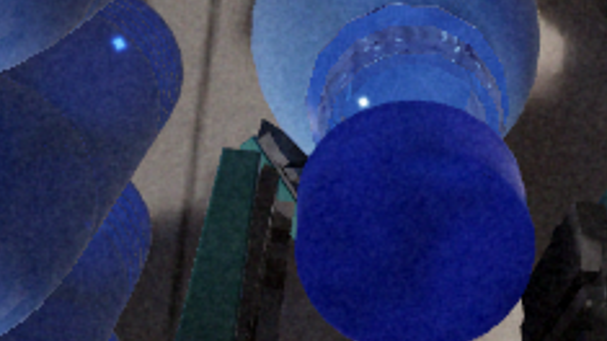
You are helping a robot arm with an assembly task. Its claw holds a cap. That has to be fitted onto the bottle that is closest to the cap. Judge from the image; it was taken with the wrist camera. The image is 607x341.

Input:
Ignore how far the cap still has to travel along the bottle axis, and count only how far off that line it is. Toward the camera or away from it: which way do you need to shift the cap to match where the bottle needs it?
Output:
Toward
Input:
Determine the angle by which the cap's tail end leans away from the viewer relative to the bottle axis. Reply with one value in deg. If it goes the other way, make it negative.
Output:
7
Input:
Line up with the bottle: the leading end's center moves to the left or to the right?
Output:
Right
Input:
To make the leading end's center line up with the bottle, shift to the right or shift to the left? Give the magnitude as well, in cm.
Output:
0.19 cm right
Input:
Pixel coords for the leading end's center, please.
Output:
(410, 203)
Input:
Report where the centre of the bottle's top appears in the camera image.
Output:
(413, 137)
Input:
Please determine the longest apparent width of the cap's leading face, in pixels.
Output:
226
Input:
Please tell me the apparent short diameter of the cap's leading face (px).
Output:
195
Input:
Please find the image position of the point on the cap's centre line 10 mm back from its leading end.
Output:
(414, 245)
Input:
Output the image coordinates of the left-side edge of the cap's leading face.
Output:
(299, 219)
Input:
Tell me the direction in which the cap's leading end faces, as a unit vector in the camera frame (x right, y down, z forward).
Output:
[0.01, -0.42, 0.91]
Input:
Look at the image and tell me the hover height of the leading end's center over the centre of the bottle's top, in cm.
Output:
1.10
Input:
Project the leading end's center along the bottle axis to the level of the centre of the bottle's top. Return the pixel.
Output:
(405, 172)
